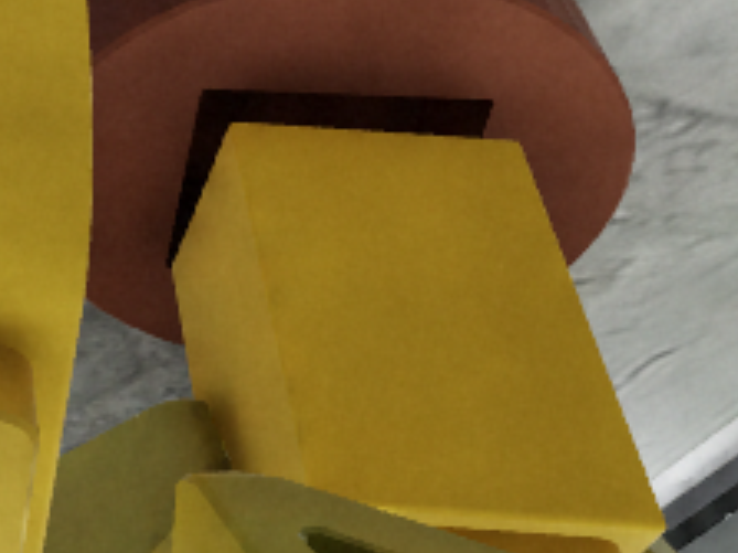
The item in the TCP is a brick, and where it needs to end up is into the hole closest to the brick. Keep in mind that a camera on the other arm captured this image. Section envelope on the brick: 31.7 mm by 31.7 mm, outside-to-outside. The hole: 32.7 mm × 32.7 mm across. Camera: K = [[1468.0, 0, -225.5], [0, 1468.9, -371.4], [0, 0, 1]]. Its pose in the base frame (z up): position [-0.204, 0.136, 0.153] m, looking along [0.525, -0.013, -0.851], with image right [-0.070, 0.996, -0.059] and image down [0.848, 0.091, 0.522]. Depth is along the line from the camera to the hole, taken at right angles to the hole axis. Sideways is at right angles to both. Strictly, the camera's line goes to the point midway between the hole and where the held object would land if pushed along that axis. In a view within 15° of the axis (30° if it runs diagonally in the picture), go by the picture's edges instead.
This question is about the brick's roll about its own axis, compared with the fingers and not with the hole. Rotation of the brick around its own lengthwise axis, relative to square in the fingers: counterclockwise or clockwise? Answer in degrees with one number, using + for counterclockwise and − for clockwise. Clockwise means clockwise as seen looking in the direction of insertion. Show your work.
Across its leading end, its midline runs from (198, 198) to (472, 217)
Square in the fingers, that would run from (198, 200) to (473, 215)
So it's rolled about 1° clockwise
So: -1

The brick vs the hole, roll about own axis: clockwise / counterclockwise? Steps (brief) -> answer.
Across its leading end, its midline runs from (198, 198) to (472, 217)
Matched to the hole, that would run from (197, 202) to (475, 213)
So it's rolled about 3° clockwise
So: clockwise

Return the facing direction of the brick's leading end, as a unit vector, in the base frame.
[-0.12, -0.02, -0.99]

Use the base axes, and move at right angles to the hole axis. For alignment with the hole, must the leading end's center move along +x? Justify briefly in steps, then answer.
Move right ≈ -0.9 mm, along [-0.43, 0.90, 0.00]
Move farther from the camera ≈ 1.8 mm, along [0.90, 0.43, 0.00]
x: -0.9 × -0.43 + 1.8 × 0.9 = 2.0 mm
So: yes

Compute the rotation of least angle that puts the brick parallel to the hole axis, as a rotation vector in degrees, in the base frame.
[1, -7, 0]

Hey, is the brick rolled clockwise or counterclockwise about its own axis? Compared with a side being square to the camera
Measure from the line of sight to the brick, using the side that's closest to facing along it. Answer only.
clockwise

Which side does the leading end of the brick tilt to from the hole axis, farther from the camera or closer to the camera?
closer

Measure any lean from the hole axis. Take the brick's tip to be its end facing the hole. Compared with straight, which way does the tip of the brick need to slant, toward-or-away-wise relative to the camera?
Away from the camera

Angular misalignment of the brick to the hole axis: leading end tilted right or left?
right

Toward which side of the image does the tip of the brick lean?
Right

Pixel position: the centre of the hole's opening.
(321, 188)

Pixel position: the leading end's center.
(335, 208)

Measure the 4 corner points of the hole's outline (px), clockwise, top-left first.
(201, 88), (495, 99), (430, 279), (165, 267)

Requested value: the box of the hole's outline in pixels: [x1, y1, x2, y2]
[165, 88, 495, 279]

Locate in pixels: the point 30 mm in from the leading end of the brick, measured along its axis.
(409, 486)

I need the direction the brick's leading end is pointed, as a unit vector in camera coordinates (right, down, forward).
[0.05, -0.62, 0.78]

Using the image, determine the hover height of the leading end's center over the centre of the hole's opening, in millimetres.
4.2 mm

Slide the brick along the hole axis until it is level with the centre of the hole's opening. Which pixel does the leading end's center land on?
(326, 177)

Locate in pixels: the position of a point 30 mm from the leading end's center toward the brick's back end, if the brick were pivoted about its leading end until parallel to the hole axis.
(416, 468)
